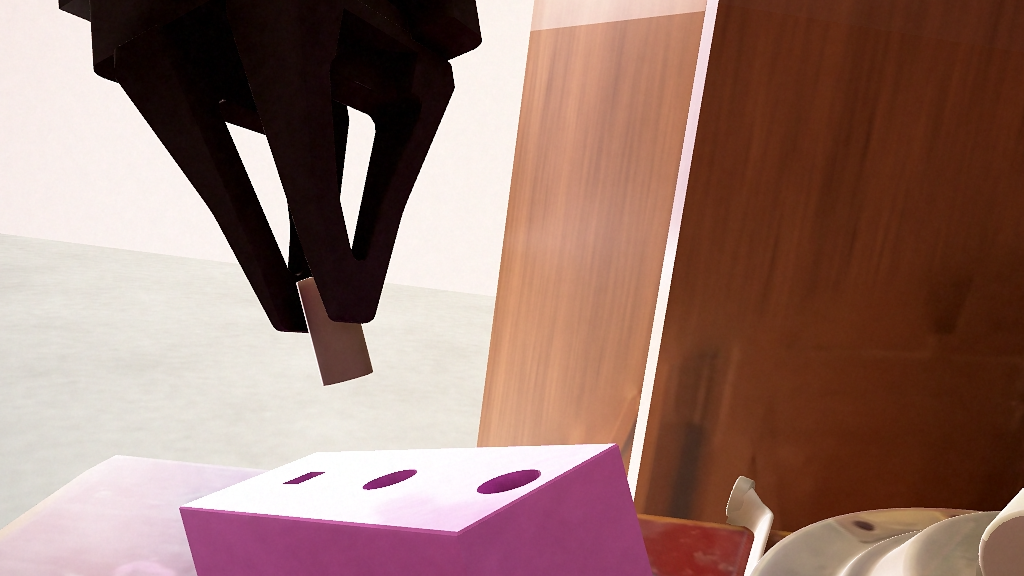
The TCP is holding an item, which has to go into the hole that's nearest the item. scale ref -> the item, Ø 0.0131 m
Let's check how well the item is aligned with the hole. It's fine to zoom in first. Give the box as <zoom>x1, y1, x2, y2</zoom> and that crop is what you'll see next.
<zoom>210, 290, 480, 560</zoom>
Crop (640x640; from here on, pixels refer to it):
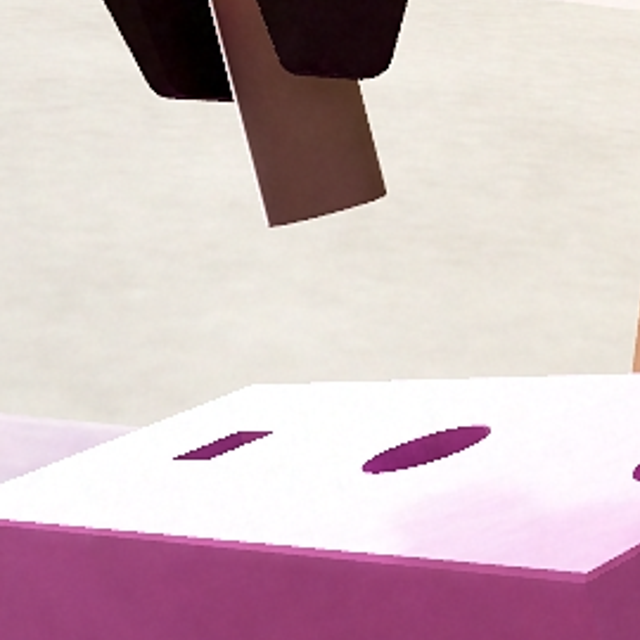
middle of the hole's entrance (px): [427, 448]
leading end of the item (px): [327, 211]
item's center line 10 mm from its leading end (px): [304, 121]
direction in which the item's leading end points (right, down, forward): [0.25, 0.97, 0.00]
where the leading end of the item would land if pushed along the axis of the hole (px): [393, 455]
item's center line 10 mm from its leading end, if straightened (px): [303, 121]

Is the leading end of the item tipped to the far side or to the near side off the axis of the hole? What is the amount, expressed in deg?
1° to the near side

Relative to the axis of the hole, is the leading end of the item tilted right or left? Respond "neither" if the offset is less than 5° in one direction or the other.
neither
